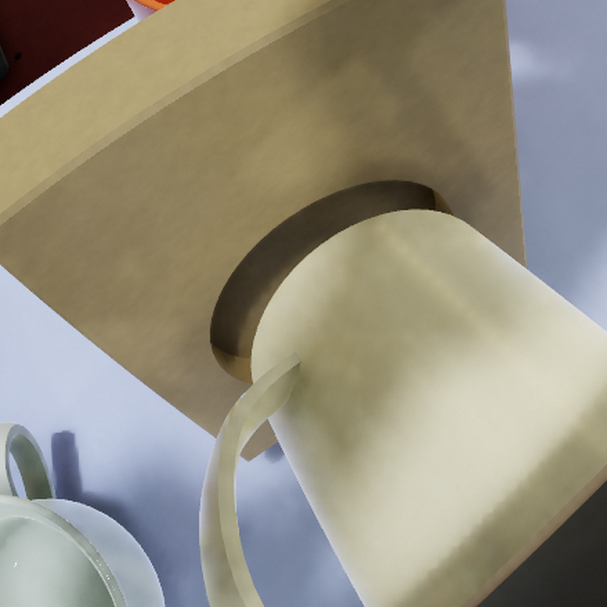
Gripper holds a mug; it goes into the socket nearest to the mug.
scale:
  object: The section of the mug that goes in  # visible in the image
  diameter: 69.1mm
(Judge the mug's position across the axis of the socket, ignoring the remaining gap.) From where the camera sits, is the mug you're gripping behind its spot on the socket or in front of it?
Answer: Behind
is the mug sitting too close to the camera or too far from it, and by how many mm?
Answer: too far from the camera, 2.1 mm
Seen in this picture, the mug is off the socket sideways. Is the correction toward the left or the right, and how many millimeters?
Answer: Toward the left, 2.8 mm
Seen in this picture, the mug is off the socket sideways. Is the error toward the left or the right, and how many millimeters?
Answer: Toward the right, 2.8 mm
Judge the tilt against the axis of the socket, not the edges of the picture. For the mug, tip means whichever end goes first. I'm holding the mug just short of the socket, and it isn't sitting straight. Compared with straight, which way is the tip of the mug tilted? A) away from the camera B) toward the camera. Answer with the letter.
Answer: A
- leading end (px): (379, 330)
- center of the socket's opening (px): (339, 292)
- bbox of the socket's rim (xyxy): [210, 180, 455, 385]
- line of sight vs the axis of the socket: 57°
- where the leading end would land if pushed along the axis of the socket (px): (350, 289)
